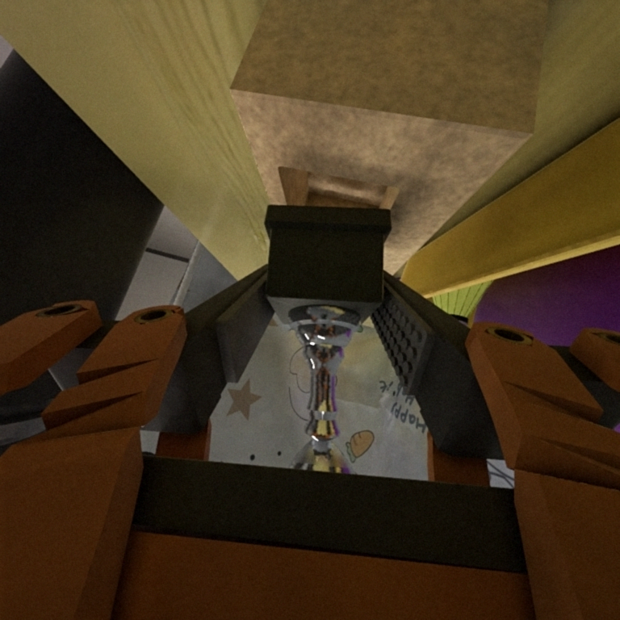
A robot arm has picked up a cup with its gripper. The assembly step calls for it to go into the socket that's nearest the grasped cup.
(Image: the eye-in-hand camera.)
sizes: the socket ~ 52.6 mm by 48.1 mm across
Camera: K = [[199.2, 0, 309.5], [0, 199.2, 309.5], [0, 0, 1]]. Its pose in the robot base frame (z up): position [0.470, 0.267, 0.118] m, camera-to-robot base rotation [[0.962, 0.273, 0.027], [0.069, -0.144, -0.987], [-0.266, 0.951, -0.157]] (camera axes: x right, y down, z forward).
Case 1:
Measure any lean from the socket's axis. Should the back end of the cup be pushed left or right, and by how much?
Left, 11°
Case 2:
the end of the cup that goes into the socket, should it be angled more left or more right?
right
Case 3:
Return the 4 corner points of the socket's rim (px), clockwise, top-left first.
(276, 165), (400, 188), (368, 253), (294, 237)
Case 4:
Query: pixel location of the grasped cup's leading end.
(324, 248)
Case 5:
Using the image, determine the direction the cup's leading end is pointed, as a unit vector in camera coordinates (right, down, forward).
[0.07, -0.95, 0.31]
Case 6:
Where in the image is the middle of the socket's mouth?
(333, 219)
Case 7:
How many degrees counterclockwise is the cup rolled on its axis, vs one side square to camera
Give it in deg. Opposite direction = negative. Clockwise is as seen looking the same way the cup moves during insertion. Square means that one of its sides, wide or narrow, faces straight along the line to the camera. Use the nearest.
-1
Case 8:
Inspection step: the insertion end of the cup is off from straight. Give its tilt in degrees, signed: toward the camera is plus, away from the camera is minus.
-9°
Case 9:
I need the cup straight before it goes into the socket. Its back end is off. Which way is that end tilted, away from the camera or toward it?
Toward the camera.
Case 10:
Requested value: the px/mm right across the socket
2.0
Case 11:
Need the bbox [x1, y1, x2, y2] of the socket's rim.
[276, 165, 400, 253]
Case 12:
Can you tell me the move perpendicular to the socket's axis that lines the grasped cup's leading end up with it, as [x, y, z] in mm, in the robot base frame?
[0.1, -0.1, 0.0]
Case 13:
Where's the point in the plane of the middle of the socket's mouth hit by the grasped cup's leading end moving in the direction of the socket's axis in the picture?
(332, 219)
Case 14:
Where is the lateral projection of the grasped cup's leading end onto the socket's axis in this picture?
(324, 248)
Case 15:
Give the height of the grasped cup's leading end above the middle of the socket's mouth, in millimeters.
16
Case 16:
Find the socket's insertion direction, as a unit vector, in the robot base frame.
[0.00, 0.00, -1.00]
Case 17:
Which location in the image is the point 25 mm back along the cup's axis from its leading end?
(322, 295)
